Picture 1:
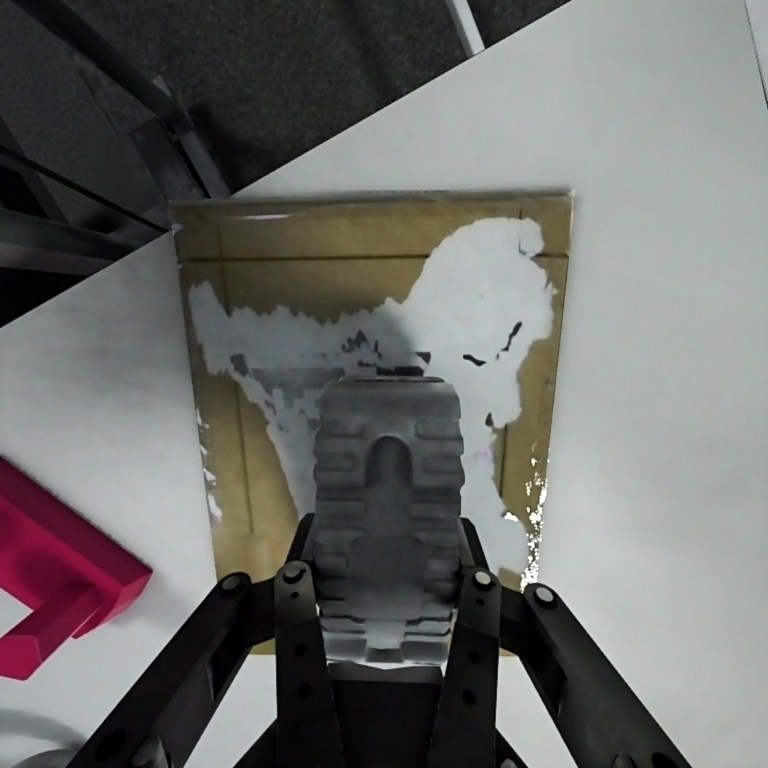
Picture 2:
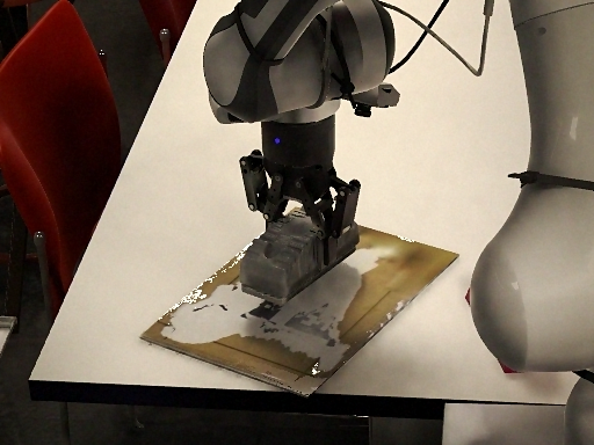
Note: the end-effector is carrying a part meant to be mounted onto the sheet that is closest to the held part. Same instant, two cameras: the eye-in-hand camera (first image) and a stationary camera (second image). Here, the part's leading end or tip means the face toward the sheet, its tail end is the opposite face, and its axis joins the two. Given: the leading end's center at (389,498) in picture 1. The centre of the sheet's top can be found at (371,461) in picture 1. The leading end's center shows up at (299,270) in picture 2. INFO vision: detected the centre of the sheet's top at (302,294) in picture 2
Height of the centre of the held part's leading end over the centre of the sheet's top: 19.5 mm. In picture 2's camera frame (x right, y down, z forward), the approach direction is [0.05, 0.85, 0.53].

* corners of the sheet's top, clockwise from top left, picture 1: (162,194), (579,187), (528,661), (224,655)
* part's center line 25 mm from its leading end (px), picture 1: (389,531)
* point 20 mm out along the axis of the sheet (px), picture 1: (369,478)
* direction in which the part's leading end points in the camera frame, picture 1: [0.02, -0.26, 0.96]
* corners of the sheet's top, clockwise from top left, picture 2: (136,336), (296,204), (460,254), (309,398)
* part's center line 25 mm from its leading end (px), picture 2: (299,249)
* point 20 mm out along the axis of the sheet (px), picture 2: (301,278)
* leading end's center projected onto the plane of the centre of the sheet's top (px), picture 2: (300,285)
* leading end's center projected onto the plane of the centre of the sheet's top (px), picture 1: (389,480)
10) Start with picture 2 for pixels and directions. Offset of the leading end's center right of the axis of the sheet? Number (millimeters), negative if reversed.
-1.4
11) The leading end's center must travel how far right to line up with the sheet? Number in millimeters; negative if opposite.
1.4
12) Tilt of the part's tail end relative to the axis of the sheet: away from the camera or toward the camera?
away
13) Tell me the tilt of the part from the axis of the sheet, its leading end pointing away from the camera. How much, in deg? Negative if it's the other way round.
-3
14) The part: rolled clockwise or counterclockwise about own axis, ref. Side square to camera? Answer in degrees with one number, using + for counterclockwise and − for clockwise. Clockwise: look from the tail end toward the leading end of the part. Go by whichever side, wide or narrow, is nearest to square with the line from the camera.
-36
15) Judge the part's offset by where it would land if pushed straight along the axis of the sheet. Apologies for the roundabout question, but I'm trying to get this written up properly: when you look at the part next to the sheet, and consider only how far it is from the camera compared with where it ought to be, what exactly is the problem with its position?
It's too far from the camera
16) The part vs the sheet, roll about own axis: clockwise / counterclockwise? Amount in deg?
1 degree clockwise
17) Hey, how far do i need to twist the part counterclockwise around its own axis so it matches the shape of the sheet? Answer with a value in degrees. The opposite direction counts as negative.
1
